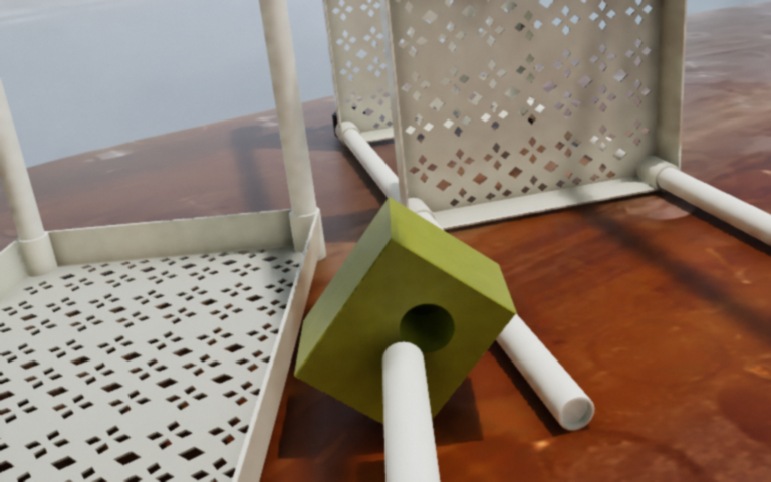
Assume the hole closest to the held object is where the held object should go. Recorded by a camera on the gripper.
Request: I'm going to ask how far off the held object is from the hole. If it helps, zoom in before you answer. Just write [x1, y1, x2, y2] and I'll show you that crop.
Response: [270, 272, 480, 482]
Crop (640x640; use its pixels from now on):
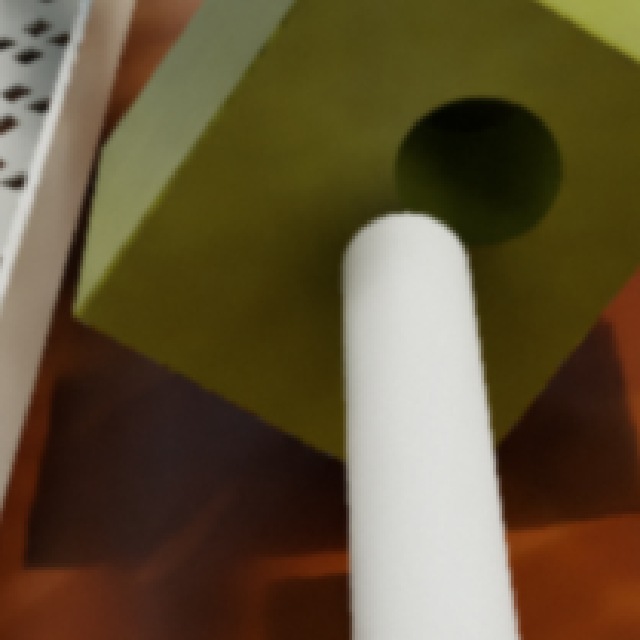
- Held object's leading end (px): (405, 269)
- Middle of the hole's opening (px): (478, 172)
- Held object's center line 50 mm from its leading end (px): (423, 496)
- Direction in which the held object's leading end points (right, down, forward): [-0.02, -0.33, 0.94]
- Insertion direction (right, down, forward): [-0.01, -0.37, 0.93]
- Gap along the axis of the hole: 6.7 mm
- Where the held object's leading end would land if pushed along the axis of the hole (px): (403, 242)
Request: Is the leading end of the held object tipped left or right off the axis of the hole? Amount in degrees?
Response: 0 deg
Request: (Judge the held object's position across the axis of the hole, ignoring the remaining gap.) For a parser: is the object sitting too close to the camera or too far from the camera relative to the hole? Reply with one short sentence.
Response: It is too far from the camera.
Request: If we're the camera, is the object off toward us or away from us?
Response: away from us
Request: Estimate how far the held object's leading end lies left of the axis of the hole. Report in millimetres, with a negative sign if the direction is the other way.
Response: 10.3
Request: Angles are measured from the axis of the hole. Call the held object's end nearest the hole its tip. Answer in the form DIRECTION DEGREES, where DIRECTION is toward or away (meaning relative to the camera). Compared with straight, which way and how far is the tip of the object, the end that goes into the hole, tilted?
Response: away 3
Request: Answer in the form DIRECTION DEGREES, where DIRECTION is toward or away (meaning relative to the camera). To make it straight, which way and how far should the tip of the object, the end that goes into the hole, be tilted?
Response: toward 3
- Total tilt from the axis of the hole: 3 deg
